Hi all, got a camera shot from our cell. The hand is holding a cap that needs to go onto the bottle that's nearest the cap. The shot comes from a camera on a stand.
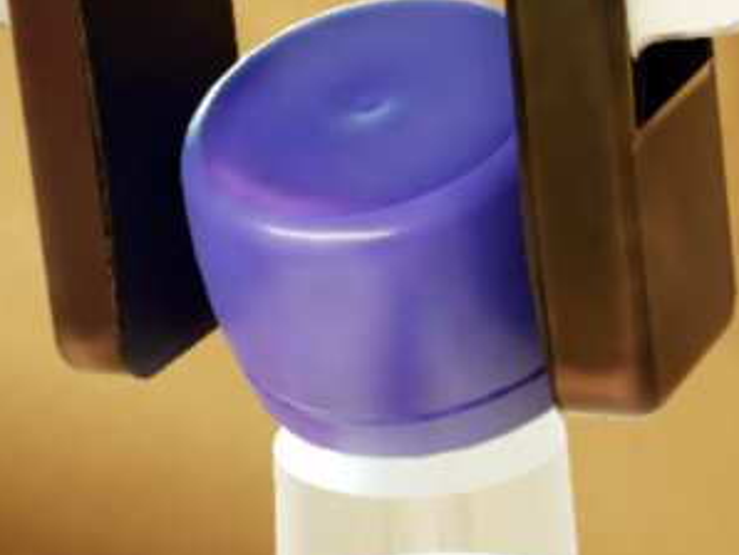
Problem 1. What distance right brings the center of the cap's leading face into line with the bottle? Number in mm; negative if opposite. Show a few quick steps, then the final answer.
Leading end at (437, 326), bottle at (419, 435)
Gap along the axis ≈ 9.3 mm
Pushed straight on, it lands at (444, 437)
Its miss has a component of 24.3 px right
Scale that way ≈ 12.85 px/mm
Offset = 24.3 / 12.85 = 1.9 mm
Answer: -1.9
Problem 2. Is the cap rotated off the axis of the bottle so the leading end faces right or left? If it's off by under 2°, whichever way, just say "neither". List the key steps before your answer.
Leading end at (437, 326)
20 mm back along its center line: (374, 124)
If it were straight, that would be at (421, 76)
The difference has a component of 49.5 px left
At about 13.6 px/mm, that's 49.5 / 13.6 = 3.6 mm
Its rear end leans asin(3.6 / 20) = 10° that way, so its leading end points right
Answer: right
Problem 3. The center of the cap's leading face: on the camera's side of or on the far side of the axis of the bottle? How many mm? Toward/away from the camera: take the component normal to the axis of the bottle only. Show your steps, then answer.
Leading end at (437, 326), bottle at (419, 435)
Gap along the axis ≈ 9.3 mm
Pushed straight on, it lands at (444, 437)
Its miss has a component of 4.0 px towards the camera
Scale that way ≈ 5.08 px/mm
Offset = 4.0 / 5.08 = 0.8 mm
Answer: camera's side, 0.8 mm
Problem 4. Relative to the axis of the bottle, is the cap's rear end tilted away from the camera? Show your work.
If it were straight, the cap would be seen about 69° from end-on
It's seen about 50° from end-on
Its rear end leans 69 - 50 = 19° towards the camera, so its leading end points away from the camera
Answer: no
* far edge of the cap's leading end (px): (416, 207)
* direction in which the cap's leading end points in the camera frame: [0.24, 0.75, 0.61]
